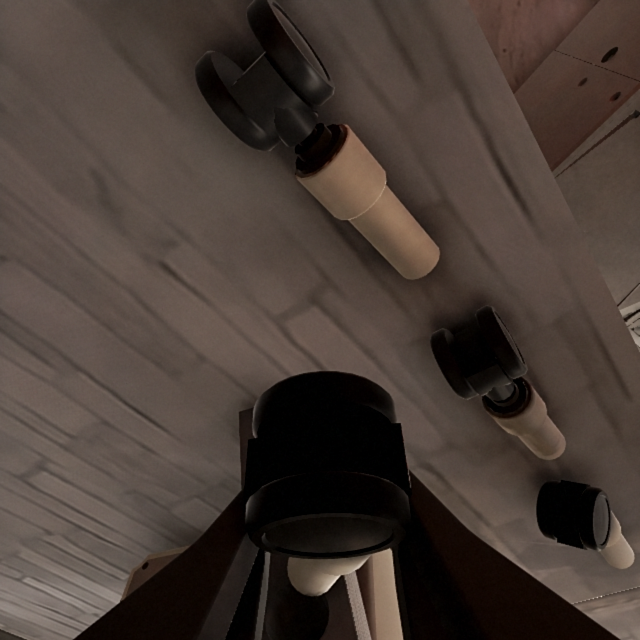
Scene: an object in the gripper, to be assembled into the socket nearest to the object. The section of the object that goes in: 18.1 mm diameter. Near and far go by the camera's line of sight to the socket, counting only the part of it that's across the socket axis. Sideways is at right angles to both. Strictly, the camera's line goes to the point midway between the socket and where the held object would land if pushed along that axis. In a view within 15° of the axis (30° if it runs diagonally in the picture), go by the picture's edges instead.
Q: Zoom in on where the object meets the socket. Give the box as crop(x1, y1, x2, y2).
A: crop(120, 380, 380, 640)
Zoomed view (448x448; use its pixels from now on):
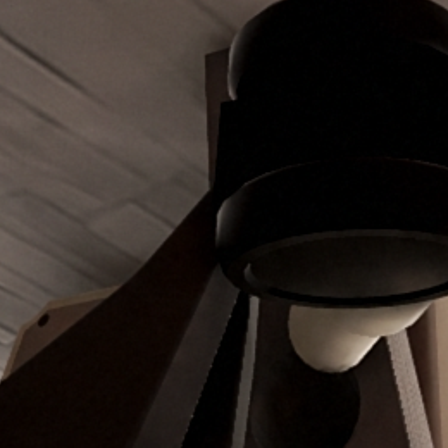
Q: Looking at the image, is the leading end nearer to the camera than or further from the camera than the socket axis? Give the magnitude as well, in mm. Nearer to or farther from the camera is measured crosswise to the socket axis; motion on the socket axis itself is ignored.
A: 7.4 mm further
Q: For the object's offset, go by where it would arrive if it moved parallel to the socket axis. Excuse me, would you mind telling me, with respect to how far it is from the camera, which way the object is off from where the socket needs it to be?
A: Too far from the camera
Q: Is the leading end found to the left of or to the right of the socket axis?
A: right
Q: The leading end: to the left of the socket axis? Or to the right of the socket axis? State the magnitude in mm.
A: 10.3 mm right
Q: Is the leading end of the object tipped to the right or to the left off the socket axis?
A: left
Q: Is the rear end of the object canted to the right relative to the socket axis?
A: yes
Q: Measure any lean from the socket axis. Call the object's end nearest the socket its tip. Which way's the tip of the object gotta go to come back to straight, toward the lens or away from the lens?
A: Toward
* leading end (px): (330, 324)
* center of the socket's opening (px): (305, 405)
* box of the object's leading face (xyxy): [287, 278, 372, 373]
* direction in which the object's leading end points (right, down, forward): [-0.17, 0.64, 0.75]
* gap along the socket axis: 4.0 mm
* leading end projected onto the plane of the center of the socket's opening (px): (335, 335)
